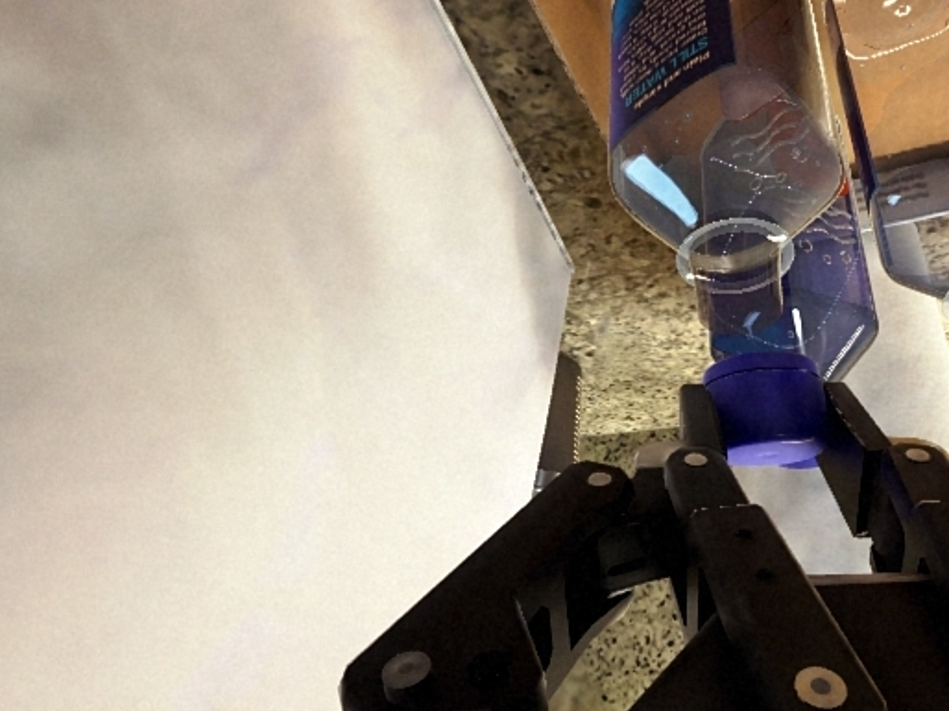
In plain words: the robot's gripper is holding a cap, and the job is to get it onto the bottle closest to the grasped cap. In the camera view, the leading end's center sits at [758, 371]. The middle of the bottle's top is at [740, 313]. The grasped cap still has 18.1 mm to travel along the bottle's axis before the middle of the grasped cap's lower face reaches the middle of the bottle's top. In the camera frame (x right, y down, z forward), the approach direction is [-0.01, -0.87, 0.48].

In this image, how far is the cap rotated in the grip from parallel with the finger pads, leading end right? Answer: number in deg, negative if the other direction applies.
-1
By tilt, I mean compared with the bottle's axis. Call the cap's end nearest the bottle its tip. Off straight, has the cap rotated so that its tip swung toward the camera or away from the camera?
Toward the camera
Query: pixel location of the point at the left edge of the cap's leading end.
[701, 376]
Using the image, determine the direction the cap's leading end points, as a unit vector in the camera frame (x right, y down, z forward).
[-0.03, -0.93, 0.36]
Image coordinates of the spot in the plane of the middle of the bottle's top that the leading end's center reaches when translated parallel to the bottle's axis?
[752, 312]
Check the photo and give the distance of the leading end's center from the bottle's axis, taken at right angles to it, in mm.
3.3 mm
